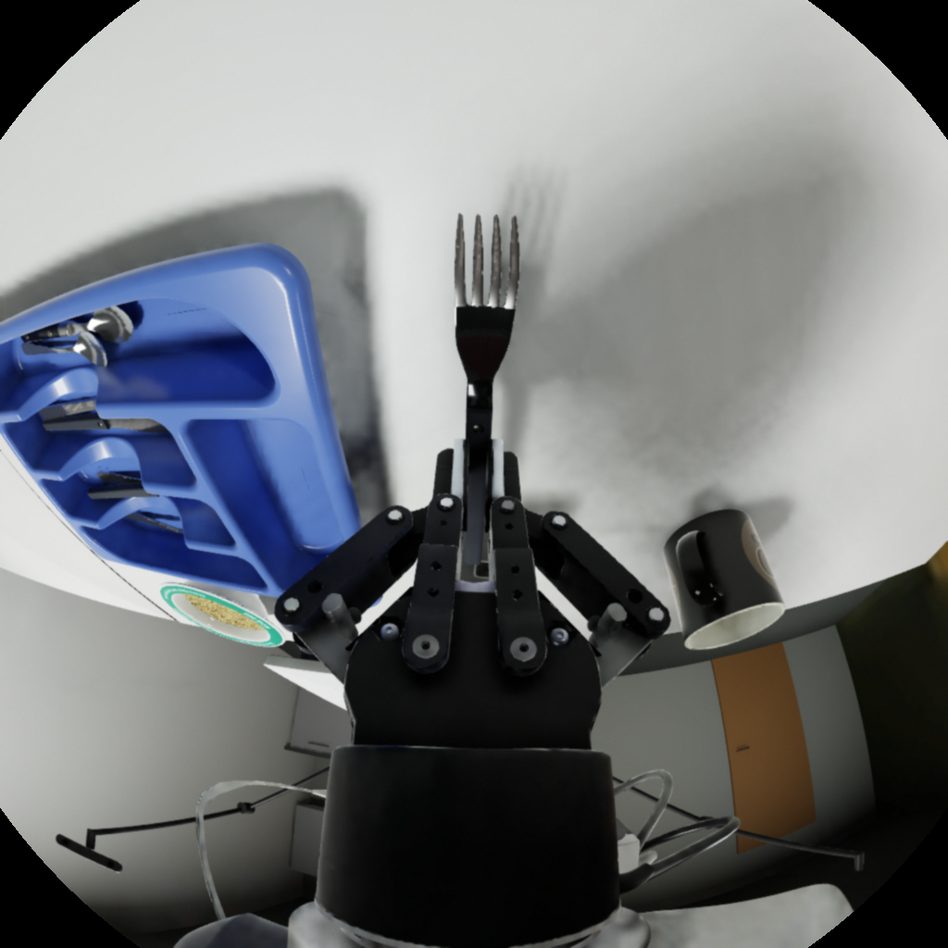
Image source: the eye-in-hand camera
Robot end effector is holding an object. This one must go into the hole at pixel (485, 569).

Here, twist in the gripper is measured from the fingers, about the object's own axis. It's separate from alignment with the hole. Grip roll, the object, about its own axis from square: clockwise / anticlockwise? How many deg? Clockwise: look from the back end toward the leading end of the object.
3° clockwise

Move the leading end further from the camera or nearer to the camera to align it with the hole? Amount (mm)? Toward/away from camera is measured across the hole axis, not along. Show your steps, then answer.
Leading end at x=473, y=559, hole at x=485, y=569
Gap along the axis ≈ 15.0 mm
Pushed straight in, it lands at x=472, y=571
Its miss has a component of 2.5 px nearer to the camera
Scale that way ≈ 1.33 px/mm
Offset = 2.5 / 1.33 = 1.9 mm
Answer: 1.9 mm further

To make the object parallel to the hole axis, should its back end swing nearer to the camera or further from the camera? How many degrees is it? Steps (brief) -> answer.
If it were straight, the object would be seen about 31° from end-on
It's seen about 35° from end-on
Its back end leans 35 - 31 = 4° further from the camera, so its leading end points nearer to the camera
Answer: 4° nearer

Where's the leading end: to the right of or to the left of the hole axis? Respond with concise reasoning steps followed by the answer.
Leading end at x=473, y=559, hole at x=485, y=569
Gap along the axis ≈ 15.0 mm
Pushed straight in, it lands at x=472, y=571
Its miss has a component of 12.4 px to the left
Scale that way ≈ 1.54 px/mm
Offset = 12.4 / 1.54 = 8.1 mm
Answer: left

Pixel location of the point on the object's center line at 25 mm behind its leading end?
x=474, y=534

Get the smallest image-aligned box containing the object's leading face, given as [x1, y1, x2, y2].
[464, 553, 481, 565]

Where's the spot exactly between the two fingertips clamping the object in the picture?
x=477, y=454

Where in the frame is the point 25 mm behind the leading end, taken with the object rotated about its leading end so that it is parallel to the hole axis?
x=474, y=536

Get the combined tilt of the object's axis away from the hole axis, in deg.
4
